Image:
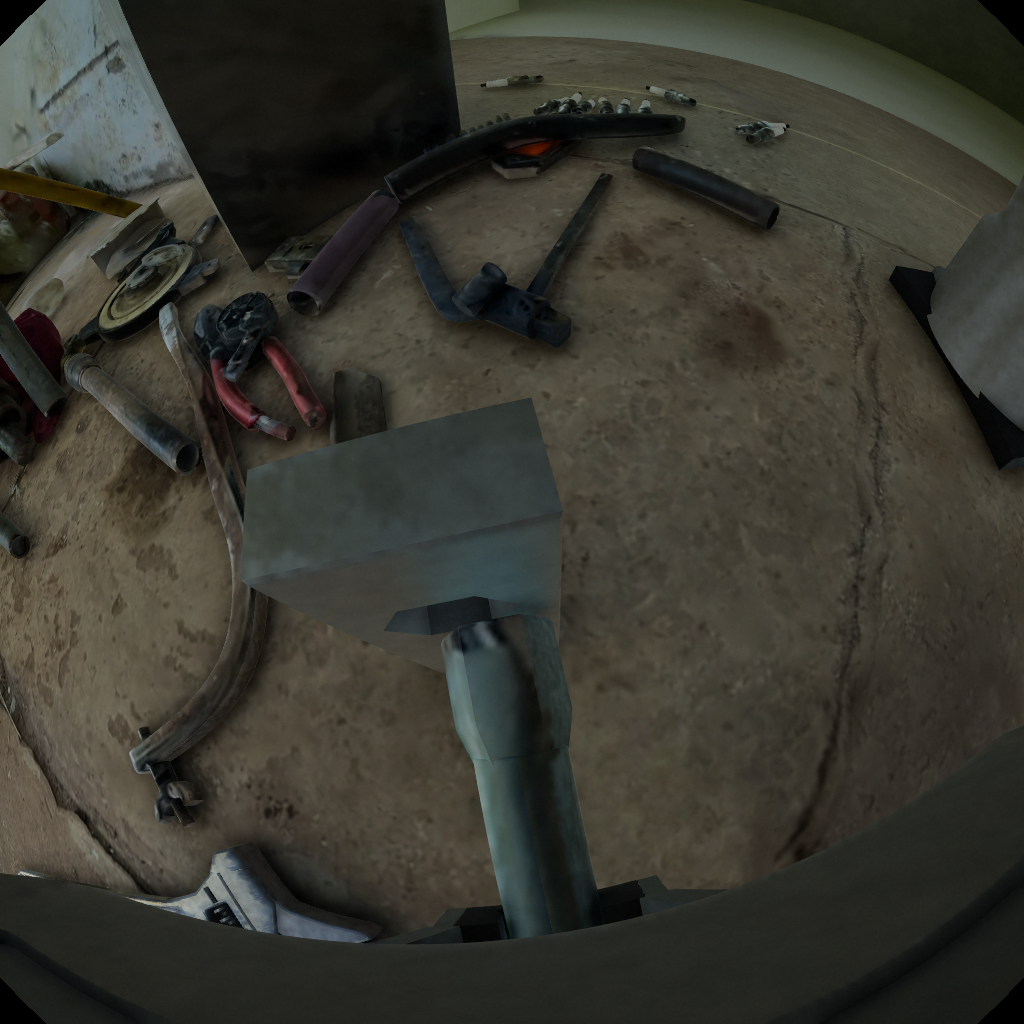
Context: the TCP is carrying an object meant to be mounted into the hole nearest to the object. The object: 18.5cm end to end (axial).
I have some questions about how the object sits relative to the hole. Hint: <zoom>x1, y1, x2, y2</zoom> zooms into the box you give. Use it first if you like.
<zoom>150, 510, 600, 960</zoom>
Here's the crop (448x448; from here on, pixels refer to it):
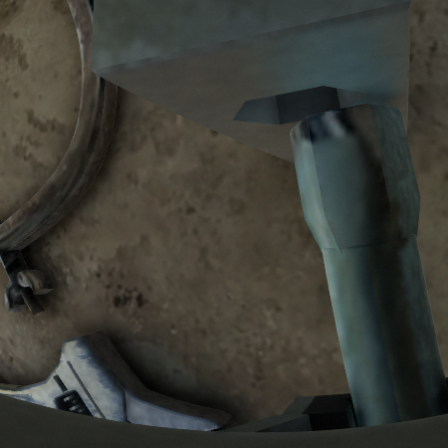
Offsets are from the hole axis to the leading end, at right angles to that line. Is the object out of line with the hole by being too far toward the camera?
No
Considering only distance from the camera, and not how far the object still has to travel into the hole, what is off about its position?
It is too far from the camera
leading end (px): (343, 118)
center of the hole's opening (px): (298, 107)
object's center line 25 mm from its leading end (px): (362, 220)
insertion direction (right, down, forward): [-0.20, -0.89, 0.42]
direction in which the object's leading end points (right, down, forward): [-0.18, -0.89, 0.42]
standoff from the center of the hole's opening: 1.9 mm
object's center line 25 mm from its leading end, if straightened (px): (364, 220)
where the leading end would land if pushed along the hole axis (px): (342, 110)
